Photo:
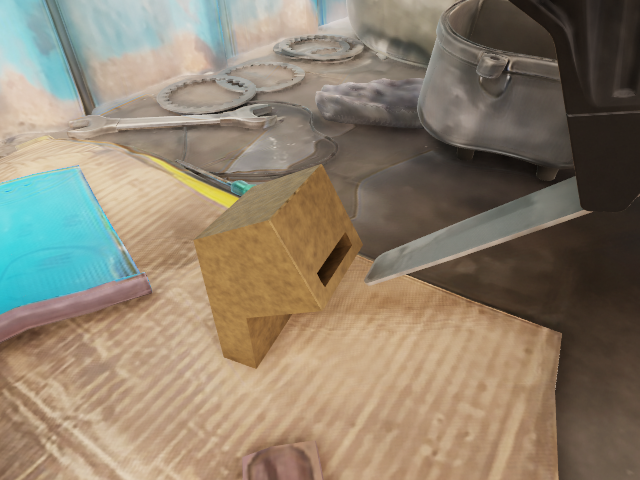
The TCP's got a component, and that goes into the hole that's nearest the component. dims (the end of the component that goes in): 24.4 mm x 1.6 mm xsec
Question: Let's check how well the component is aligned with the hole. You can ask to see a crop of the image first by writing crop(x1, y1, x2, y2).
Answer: crop(260, 70, 640, 450)
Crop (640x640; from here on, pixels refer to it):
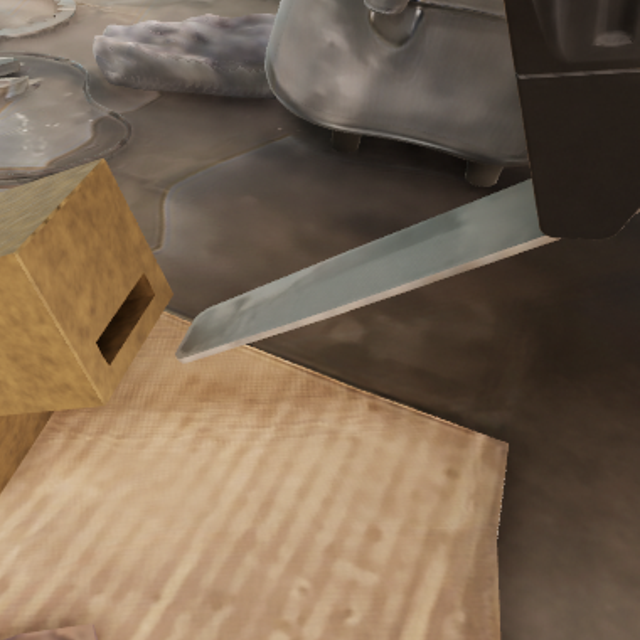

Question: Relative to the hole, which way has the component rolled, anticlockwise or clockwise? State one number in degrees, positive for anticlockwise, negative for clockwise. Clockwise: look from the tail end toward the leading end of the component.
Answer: -1

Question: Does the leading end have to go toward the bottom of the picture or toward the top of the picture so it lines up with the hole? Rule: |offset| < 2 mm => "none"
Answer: Up

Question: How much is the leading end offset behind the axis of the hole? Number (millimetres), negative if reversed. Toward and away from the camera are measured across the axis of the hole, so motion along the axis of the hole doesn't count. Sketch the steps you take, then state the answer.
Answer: Leading end at (185, 338), hole at (127, 317)
Gap along the axis ≈ 2.8 mm
Pushed straight in, it lands at (176, 339)
Its miss has a component of 45.0 px away from the viewer
Scale that way ≈ 2.12 px/mm
Offset = 45.0 / 2.12 = 21.2 mm
Answer: 21.2

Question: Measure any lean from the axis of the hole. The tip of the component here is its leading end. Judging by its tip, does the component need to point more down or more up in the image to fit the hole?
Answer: up

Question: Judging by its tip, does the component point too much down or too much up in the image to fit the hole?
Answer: down

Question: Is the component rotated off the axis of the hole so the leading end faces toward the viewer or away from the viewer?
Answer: Away

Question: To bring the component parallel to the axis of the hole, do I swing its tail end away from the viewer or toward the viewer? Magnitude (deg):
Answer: Away, 6°

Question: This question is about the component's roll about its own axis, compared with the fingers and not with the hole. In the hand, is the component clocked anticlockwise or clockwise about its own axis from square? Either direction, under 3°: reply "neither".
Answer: neither
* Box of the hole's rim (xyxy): [95, 272, 155, 367]
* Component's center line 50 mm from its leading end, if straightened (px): (375, 310)
